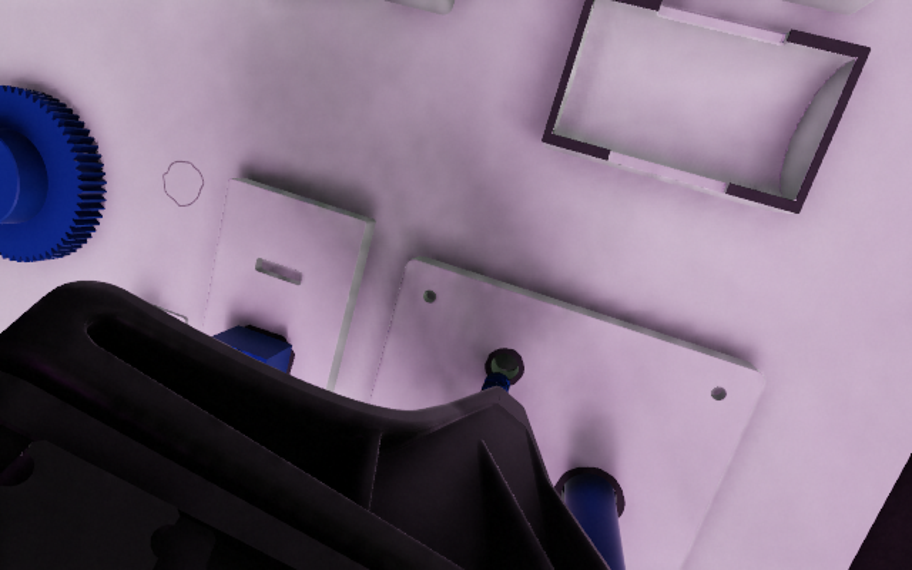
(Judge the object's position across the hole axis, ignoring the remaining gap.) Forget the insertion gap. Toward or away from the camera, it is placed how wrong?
Too far away from the camera
